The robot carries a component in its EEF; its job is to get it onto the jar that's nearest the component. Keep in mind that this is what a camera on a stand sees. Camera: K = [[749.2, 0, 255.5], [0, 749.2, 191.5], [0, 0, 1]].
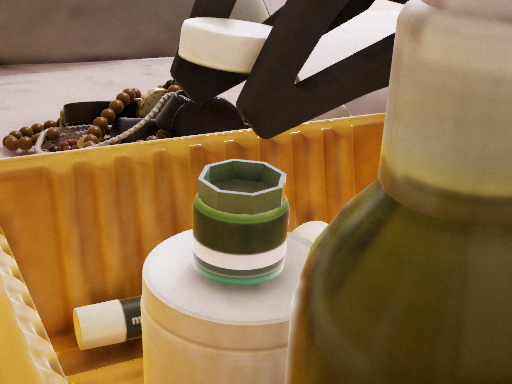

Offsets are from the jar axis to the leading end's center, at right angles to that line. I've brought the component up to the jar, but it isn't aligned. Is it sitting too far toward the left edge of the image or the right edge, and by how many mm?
The left edge, 3.0 mm
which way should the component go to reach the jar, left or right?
right
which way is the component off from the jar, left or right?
left
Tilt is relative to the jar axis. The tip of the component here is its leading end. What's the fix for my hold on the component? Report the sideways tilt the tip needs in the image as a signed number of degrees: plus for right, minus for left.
5°
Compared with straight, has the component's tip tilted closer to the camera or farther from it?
Closer to the camera.
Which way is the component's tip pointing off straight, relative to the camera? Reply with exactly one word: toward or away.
toward
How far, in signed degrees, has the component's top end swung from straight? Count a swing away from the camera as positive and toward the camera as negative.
+4°
